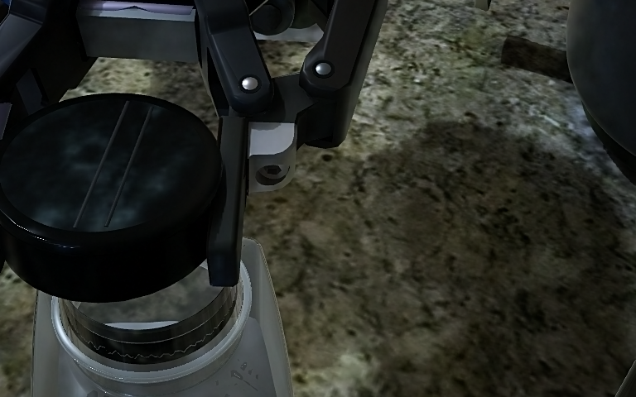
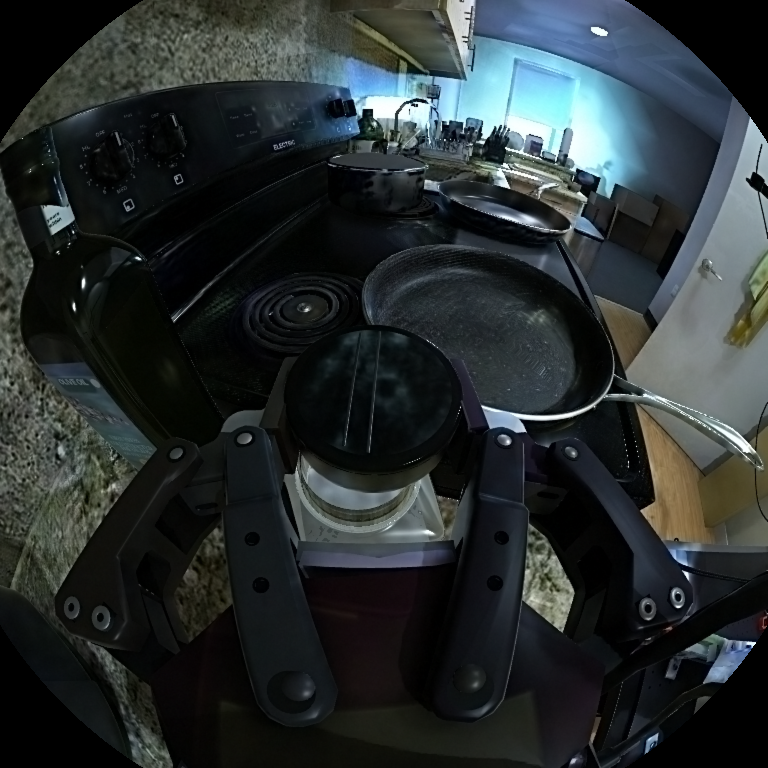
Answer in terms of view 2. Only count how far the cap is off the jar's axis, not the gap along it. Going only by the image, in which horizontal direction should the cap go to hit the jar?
Leftward
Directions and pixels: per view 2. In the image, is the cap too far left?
No
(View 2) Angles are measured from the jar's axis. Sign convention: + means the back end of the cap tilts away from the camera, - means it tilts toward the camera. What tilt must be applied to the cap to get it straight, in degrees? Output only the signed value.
+2
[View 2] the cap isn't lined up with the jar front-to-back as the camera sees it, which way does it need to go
forward, toward the camera
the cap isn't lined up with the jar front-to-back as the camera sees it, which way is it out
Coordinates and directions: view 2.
back, away from the camera
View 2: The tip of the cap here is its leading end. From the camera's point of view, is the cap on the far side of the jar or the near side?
The far side
